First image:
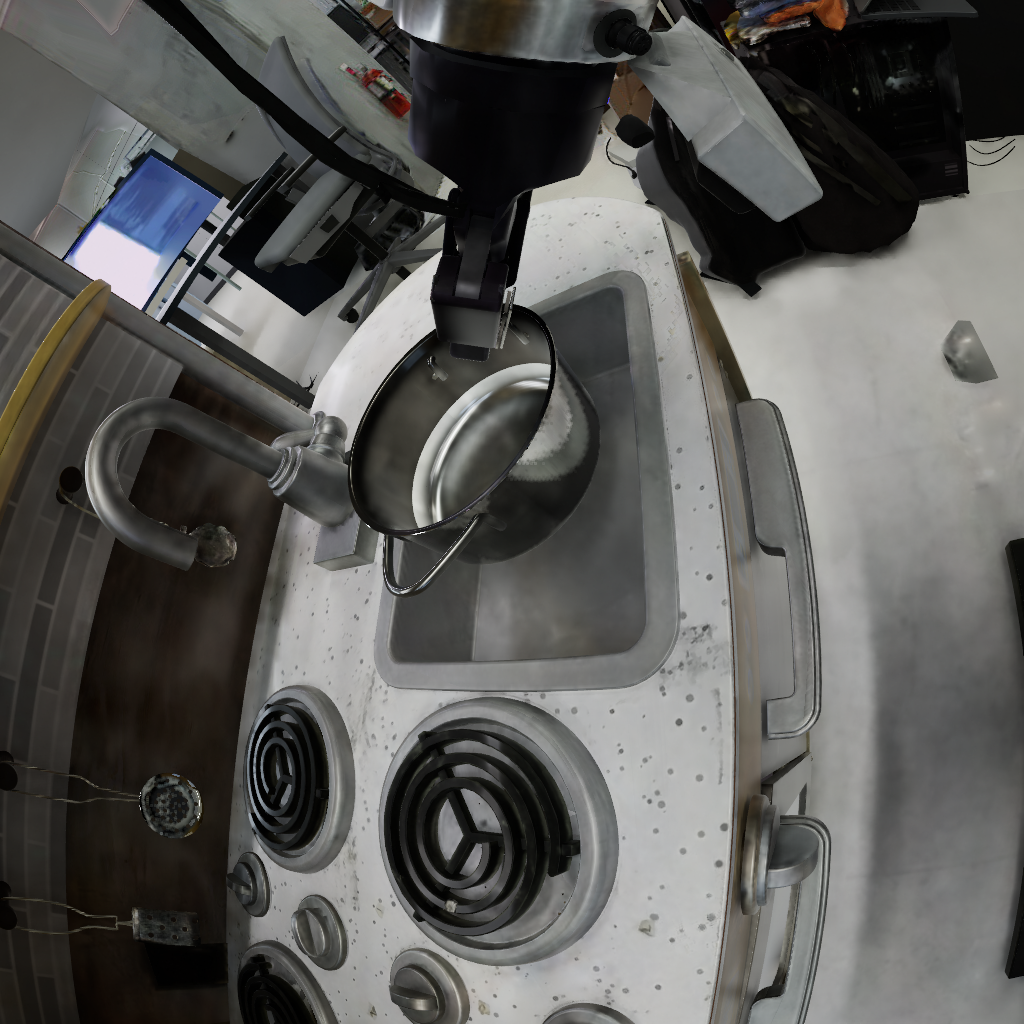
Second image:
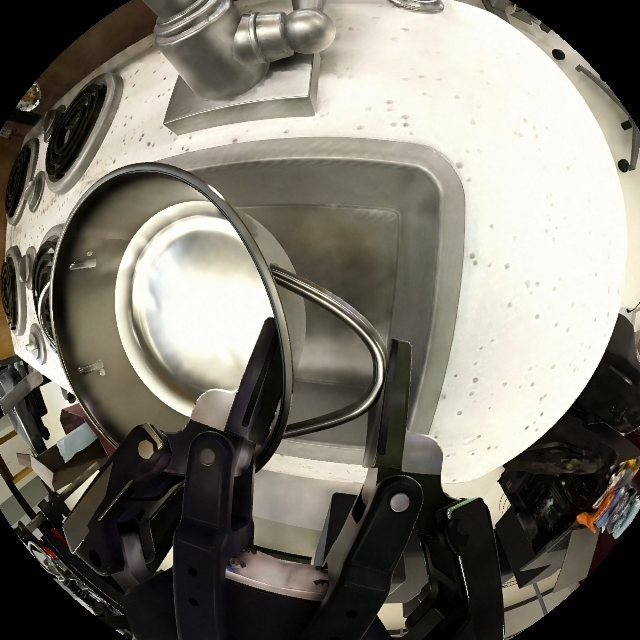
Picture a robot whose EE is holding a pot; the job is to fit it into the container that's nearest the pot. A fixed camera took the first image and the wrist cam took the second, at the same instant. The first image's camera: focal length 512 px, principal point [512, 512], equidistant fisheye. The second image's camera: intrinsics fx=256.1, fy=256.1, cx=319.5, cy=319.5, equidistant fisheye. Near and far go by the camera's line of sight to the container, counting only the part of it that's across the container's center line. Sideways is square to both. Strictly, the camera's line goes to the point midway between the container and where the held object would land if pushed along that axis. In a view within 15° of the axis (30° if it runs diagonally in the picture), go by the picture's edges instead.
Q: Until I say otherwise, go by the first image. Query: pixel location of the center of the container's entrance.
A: [507, 461]
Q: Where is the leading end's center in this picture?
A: [510, 467]
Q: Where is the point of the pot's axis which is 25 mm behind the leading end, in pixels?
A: [483, 445]
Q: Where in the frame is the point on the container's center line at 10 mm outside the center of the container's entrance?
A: [497, 453]
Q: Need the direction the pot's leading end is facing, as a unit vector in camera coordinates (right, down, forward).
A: [0.56, 0.39, 0.73]
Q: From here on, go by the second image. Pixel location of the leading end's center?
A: [203, 314]
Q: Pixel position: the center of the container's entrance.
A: [218, 305]
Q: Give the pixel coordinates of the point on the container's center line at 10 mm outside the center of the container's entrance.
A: [208, 308]
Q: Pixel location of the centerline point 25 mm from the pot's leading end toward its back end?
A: [176, 326]
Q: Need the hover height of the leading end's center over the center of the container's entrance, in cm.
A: 0.4 cm
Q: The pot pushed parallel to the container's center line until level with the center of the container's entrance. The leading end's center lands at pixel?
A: [206, 313]
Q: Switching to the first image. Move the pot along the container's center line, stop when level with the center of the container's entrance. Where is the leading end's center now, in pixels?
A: [514, 470]
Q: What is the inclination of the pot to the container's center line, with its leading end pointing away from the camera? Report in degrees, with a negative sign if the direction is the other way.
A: +1
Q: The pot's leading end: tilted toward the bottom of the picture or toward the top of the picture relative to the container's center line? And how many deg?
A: Down, 1°
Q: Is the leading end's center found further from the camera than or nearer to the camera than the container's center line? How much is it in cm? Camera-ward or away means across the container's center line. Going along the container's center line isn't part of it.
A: Nearer, 0.9 cm
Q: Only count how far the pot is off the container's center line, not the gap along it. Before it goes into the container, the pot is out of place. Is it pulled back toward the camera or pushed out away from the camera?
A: Pulled back
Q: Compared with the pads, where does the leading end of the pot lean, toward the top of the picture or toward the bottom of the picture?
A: Down
